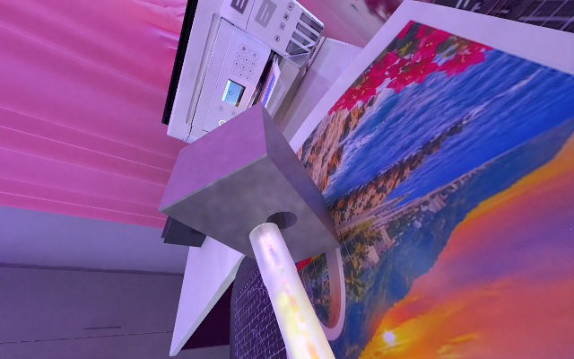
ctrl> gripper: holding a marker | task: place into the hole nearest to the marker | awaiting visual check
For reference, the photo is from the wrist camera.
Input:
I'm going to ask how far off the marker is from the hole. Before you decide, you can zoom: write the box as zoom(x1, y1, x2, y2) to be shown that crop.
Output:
zoom(210, 189, 380, 359)
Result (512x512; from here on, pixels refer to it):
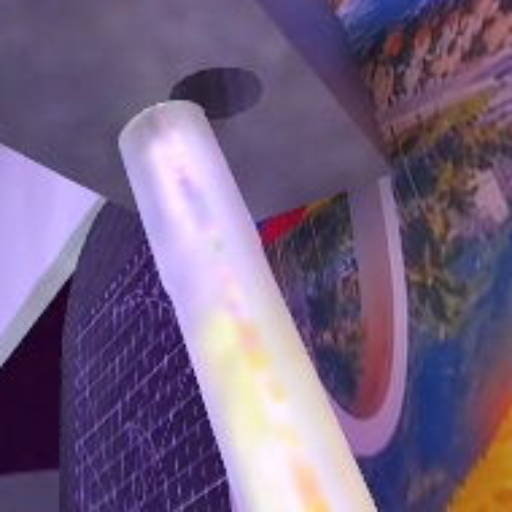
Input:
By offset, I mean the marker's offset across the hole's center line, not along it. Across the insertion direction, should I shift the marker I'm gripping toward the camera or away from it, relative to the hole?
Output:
I should shift it toward the camera.
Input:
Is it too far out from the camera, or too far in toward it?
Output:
Too far out from the camera, 2.8 mm.
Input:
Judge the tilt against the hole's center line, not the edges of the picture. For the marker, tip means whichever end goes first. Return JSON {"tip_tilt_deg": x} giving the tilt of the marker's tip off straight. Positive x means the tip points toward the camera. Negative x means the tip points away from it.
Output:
{"tip_tilt_deg": -2.1}
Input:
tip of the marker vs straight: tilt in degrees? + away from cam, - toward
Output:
+2.1°
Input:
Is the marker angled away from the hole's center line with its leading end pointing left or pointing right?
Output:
Left
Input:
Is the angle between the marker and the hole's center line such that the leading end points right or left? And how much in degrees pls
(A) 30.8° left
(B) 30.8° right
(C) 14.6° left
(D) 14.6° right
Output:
C
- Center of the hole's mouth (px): [216, 95]
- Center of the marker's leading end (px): [159, 123]
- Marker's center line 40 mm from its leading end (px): [270, 418]
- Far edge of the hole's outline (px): [217, 120]
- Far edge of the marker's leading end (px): [164, 146]
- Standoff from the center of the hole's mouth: 2.1 mm
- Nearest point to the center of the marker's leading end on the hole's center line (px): [218, 106]
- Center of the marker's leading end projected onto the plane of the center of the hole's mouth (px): [159, 112]
